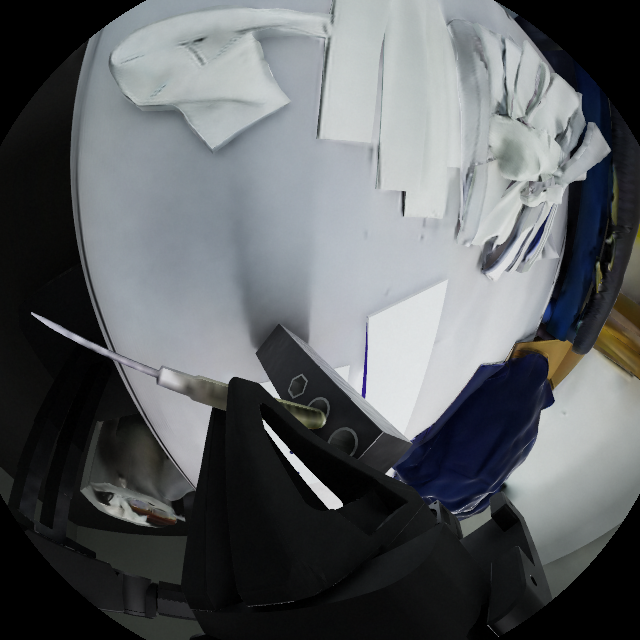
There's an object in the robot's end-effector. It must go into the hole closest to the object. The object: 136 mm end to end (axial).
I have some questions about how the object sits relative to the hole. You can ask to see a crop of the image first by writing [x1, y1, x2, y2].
[270, 370, 370, 470]
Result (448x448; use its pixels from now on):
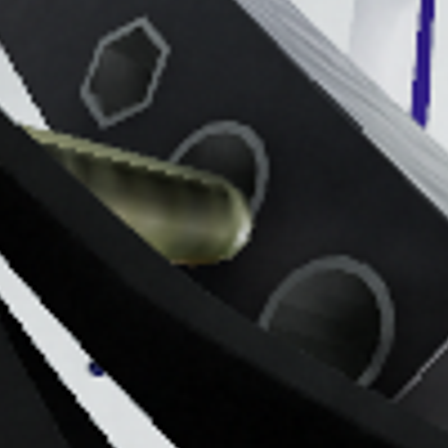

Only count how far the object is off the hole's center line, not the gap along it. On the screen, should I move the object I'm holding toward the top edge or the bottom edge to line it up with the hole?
top

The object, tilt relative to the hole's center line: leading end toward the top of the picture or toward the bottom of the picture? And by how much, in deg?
up, 7 degrees

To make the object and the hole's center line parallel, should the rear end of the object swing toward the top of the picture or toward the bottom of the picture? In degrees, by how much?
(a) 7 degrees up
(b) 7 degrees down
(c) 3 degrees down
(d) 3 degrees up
a

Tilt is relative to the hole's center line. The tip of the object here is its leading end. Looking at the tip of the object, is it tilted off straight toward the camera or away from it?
Away

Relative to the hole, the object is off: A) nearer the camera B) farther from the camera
A

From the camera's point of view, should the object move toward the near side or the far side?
Toward the far side.
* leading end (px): [229, 224]
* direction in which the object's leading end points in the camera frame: [0.63, 0.41, 0.66]
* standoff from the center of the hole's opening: 1 mm
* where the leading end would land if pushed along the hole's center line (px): [234, 226]
